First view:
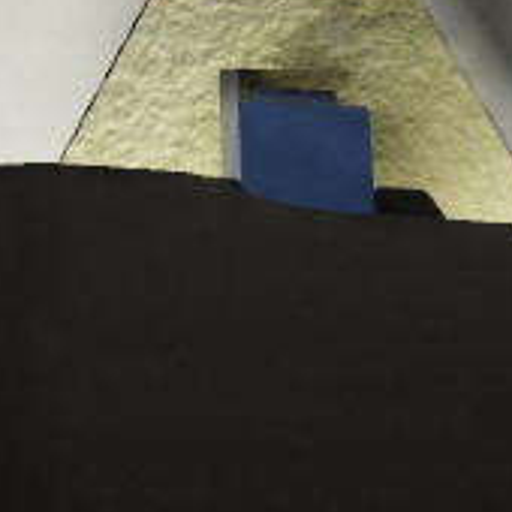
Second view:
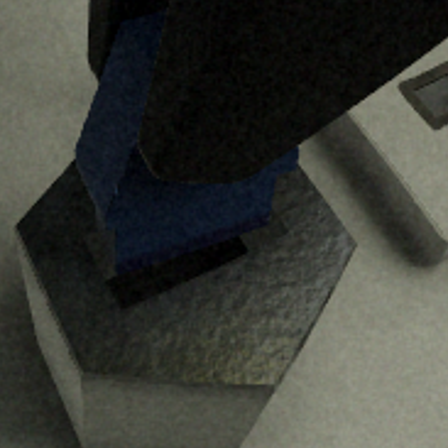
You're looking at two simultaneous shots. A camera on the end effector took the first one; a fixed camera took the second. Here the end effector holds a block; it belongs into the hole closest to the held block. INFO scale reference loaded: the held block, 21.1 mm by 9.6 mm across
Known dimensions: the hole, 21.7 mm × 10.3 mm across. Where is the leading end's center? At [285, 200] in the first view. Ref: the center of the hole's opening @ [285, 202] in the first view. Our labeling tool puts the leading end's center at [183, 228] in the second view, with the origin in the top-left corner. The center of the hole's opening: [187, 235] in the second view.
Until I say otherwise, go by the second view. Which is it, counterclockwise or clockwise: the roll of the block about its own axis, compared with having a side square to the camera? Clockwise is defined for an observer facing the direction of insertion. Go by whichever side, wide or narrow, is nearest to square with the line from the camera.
counterclockwise
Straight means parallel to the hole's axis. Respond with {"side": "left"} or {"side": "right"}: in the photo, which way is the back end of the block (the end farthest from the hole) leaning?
{"side": "left"}
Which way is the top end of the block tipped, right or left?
It's tipped left.
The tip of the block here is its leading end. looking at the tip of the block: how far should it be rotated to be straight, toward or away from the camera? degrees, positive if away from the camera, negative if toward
+8°
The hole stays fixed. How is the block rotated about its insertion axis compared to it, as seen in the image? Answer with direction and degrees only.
clockwise 5 degrees
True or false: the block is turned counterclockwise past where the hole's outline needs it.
False
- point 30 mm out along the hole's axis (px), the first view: [243, 314]
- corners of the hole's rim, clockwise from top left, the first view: [218, 69], [348, 69], [351, 333], [225, 331]
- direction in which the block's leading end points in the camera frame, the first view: [0.02, -0.25, 0.97]
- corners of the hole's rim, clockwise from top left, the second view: [82, 237], [244, 167], [289, 232], [120, 310]
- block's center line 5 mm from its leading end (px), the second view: [185, 197]
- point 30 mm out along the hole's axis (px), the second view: [209, 39]
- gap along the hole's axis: 1.7 mm
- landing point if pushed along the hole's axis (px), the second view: [182, 236]
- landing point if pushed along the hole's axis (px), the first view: [287, 195]
